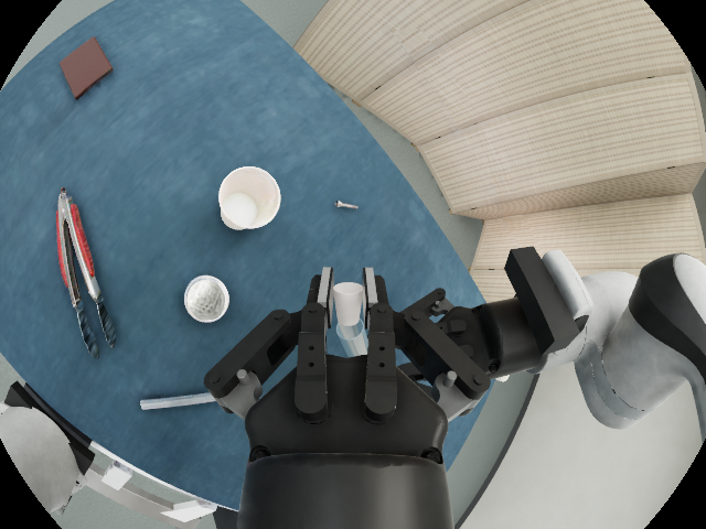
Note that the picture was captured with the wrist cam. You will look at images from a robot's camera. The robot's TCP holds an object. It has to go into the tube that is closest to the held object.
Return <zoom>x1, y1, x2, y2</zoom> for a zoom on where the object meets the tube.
<zoom>290, 240, 410, 360</zoom>
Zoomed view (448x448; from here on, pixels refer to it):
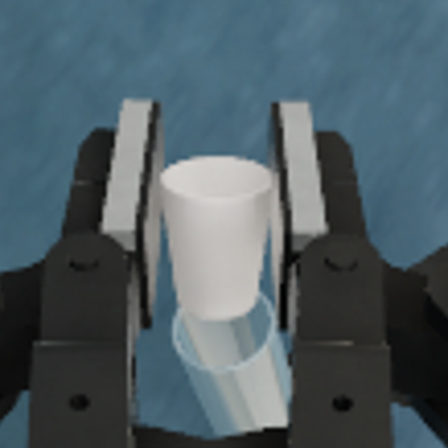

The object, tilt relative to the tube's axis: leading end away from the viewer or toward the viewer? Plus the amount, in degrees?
Toward, 26°

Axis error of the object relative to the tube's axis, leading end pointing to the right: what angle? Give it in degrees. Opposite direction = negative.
-17

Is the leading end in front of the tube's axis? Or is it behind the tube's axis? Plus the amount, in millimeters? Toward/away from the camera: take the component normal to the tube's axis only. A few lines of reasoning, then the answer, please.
Leading end at [216, 301], tube at [222, 324]
Gap along the axis ≈ 8.9 mm
Pushed straight in, it lands at [224, 324]
Its miss has a component of 0.7 px toward the viewer
Scale that way ≈ 4.26 px/mm
Offset = 0.7 / 4.26 = 0.2 mm
=> In front, 0.2 mm

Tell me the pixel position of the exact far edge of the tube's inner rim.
[209, 287]

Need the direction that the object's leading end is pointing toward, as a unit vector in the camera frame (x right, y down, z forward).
[-0.01, 0.95, 0.30]

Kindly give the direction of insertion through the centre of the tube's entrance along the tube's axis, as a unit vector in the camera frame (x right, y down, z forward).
[0.16, 0.67, 0.72]

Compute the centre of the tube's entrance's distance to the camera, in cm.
20.3 cm
